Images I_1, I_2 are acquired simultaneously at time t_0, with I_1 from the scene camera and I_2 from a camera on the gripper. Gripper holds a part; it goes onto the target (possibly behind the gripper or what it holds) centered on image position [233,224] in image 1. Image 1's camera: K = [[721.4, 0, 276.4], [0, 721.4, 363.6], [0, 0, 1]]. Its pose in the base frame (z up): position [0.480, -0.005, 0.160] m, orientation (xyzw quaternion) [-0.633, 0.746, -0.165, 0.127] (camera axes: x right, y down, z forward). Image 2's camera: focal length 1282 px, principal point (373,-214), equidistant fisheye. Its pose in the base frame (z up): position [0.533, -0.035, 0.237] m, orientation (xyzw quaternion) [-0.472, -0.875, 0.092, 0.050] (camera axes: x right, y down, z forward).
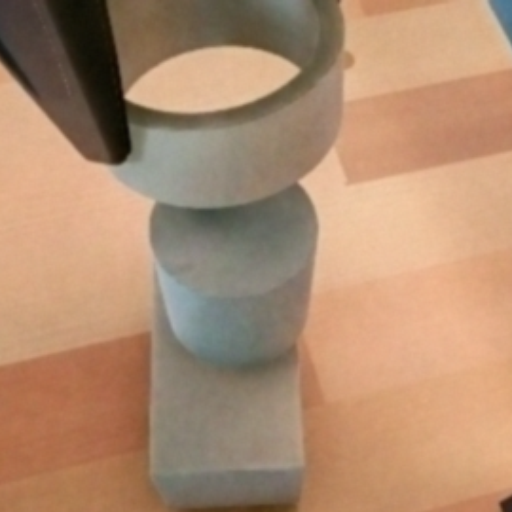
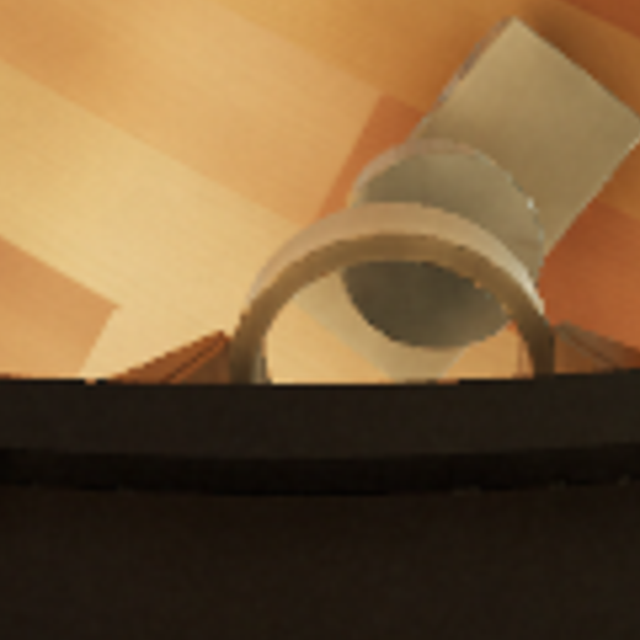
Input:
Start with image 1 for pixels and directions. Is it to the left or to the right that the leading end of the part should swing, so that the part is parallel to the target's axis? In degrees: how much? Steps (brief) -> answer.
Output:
Leading end at (217,114)
10 mm back along its center line: (208,61)
If it were straight, that would be at (214,65)
The difference has a component of 4.8 px to the left
At about 6.74 px/mm, that's 4.8 / 6.74 = 0.7 mm
Its back end leans asin(0.7 / 10) = 4° that way, so its leading end points to the right
Answer: left, 4 deg

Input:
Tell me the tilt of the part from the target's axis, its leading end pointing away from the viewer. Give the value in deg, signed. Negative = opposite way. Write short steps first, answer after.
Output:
If it were straight, the part would be seen about 43° from end-on
It's seen about 49° from end-on
Its back end leans 49 - 43 = 6° away from the viewer, so its leading end points toward the viewer
Answer: -6

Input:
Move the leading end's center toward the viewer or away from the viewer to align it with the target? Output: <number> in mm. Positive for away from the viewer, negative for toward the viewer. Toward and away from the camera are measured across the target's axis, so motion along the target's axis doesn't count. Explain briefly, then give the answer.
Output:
Leading end at (217,114), target at (233,224)
Gap along the axis ≈ 12.0 mm
Pushed straight on, it lands at (221,163)
Its miss has a component of 61.4 px away from the viewer
Scale that way ≈ 4.74 px/mm
Offset = 61.4 / 4.74 = 13.0 mm
Answer: -13.0

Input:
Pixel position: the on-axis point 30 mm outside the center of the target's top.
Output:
(225,90)

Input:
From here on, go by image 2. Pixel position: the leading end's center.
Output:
(392,347)

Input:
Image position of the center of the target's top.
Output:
(440,252)

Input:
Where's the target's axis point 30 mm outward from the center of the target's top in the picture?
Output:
(454,290)

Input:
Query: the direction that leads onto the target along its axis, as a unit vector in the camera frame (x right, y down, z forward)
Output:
[0.00, 0.21, 0.98]

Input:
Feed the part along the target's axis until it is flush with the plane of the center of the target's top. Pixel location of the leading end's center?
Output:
(390,328)
